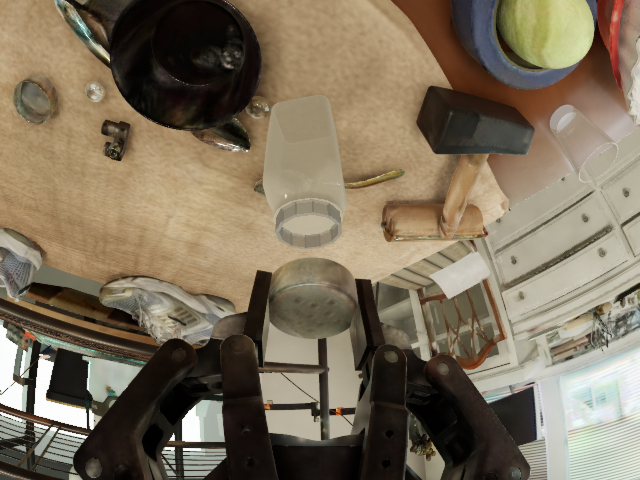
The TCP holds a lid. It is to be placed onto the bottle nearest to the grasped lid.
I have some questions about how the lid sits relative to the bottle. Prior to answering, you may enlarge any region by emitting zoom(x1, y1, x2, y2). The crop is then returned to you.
zoom(230, 160, 410, 340)
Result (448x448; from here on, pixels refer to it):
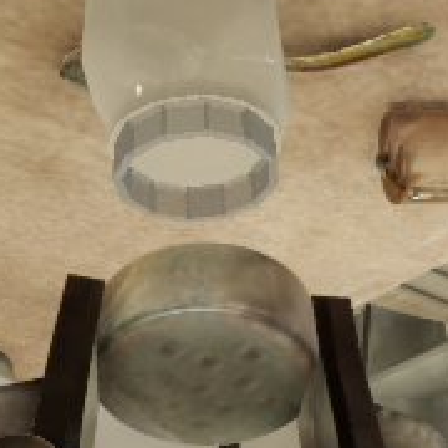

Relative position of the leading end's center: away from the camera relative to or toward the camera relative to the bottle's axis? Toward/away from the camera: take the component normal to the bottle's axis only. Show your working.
Leading end at (204, 320), bottle at (196, 181)
Gap along the axis ≈ 32.2 mm
Pushed straight on, it lands at (196, 177)
Its miss has a component of 4.1 px toward the camera
Scale that way ≈ 2.6 px/mm
Offset = 4.1 / 2.6 = 1.6 mm
So: toward

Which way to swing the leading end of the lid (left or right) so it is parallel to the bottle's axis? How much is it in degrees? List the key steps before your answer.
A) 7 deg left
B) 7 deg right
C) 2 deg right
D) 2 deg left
Leading end at (204, 320)
10 mm back along its center line: (204, 360)
If it were straight, that would be at (207, 371)
The difference has a component of 2.5 px left
At about 5.56 px/mm, that's 2.5 / 5.56 = 0.4 mm
Its back end leans asin(0.4 / 10) = 2° that way, so its leading end points right
So: D

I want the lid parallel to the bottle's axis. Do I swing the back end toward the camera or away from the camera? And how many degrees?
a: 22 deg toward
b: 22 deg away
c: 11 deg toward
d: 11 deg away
b
